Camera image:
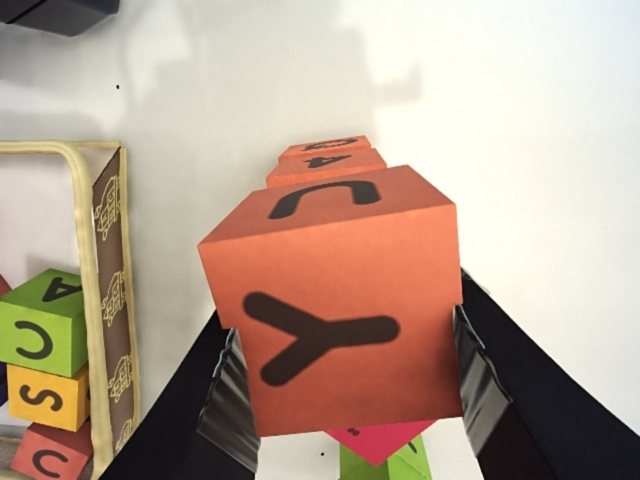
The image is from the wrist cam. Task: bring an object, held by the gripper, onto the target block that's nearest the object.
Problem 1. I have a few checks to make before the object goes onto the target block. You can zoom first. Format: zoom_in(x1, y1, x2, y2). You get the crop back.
zoom_in(120, 0, 460, 340)
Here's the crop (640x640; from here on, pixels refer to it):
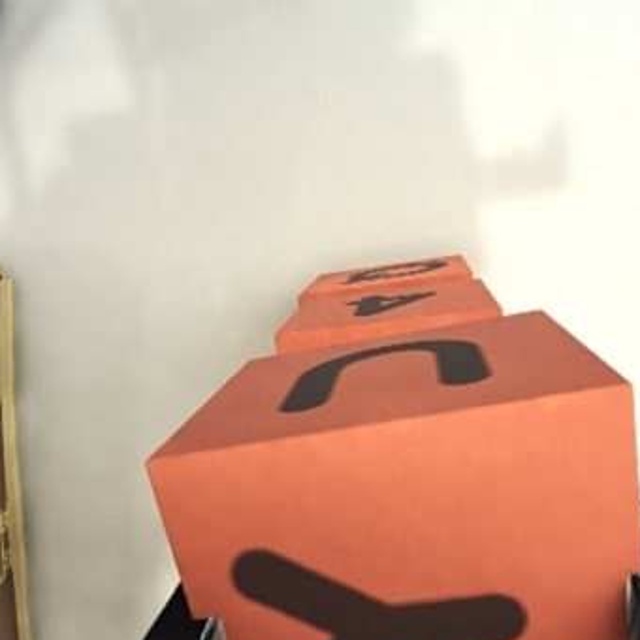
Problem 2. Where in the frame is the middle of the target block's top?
(399, 430)
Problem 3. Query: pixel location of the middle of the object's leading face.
(416, 472)
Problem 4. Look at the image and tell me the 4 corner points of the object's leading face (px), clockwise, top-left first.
(248, 359), (543, 308), (570, 575), (309, 610)
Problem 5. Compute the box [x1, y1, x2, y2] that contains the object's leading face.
[248, 308, 570, 610]
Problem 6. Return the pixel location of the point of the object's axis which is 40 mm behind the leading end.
(418, 590)
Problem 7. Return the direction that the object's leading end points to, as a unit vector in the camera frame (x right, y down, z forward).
[0.05, -0.34, 0.94]
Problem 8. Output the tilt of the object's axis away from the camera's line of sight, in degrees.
21°
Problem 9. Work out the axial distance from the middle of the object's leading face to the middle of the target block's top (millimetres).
35 mm
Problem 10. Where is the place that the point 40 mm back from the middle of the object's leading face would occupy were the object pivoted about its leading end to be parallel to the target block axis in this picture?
(417, 596)
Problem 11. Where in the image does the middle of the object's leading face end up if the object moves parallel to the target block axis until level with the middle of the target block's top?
(415, 412)
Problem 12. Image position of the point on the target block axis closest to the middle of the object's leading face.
(396, 494)
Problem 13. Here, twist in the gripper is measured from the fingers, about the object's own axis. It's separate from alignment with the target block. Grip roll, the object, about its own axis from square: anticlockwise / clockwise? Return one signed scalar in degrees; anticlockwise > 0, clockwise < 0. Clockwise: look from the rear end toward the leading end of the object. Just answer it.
1
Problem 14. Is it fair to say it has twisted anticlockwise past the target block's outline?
Yes
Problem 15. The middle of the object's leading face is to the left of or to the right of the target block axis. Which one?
right
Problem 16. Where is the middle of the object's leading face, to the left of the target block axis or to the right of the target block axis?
right
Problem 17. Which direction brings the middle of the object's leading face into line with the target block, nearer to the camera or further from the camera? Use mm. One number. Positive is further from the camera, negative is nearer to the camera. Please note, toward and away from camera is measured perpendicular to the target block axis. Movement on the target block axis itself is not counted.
4
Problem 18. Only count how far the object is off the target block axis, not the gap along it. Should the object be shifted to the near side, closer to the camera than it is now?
No
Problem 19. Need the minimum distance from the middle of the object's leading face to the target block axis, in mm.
6 mm
